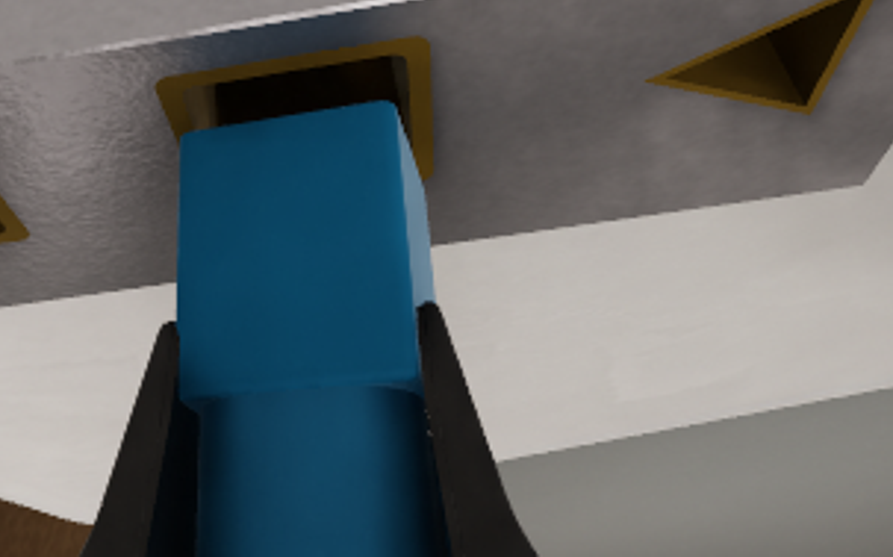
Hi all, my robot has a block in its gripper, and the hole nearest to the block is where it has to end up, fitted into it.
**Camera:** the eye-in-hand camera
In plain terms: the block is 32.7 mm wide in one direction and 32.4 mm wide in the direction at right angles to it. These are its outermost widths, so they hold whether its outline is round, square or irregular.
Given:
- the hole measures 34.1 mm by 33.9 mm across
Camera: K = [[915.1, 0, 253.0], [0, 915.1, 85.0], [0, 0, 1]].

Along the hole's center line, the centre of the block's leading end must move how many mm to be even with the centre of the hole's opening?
6 mm

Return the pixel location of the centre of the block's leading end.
[308, 165]

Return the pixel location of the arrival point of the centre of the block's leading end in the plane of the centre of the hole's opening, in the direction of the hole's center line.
[304, 135]

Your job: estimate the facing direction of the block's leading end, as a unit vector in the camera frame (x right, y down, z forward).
[-0.01, -0.84, 0.54]

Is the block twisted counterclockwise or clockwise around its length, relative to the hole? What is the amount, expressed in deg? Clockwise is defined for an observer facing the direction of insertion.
Counterclockwise, 7°

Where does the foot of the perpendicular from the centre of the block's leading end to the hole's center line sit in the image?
[309, 163]

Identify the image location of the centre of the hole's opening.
[305, 134]

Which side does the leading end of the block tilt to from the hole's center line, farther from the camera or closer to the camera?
Closer

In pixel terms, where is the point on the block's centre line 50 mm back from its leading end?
[324, 509]

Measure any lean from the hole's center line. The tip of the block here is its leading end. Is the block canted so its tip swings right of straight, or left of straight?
Right

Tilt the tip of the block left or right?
Left

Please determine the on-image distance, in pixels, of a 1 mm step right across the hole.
6.2

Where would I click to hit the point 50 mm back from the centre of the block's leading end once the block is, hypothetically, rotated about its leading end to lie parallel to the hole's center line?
[351, 501]
